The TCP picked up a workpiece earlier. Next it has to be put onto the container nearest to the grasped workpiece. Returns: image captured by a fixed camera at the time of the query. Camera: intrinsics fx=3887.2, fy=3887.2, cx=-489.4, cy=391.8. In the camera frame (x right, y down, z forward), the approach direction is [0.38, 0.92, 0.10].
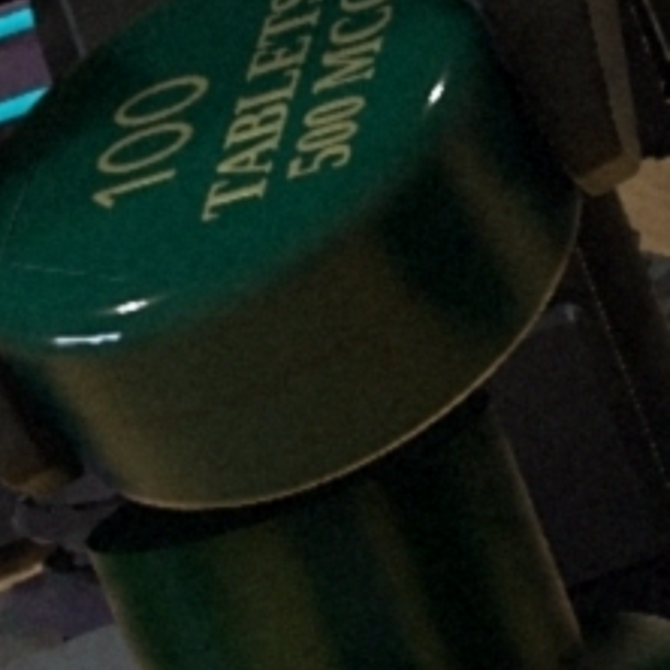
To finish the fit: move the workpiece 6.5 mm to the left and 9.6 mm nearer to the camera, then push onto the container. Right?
Not yet. That move goes the wrong way. Tilt the workpiece's rear end 11° to the right and 24° further from the camera, pivoting on its lower end. Shift the workpiece 6.5 mm to the left and 9.6 mm further from the camera. Then push it straight on.
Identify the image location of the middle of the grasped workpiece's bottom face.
(321, 307)
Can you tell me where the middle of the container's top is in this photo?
(285, 469)
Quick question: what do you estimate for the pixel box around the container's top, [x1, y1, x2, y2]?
[85, 386, 489, 554]
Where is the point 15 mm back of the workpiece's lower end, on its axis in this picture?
(216, 153)
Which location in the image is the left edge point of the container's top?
(82, 544)
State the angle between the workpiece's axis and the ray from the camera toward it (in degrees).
58°
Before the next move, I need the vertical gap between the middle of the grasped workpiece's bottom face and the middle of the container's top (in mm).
11.7 mm
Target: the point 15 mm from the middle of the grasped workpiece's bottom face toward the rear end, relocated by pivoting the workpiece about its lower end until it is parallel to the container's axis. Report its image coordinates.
(244, 108)
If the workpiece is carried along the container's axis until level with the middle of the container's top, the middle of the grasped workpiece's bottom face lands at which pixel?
(381, 461)
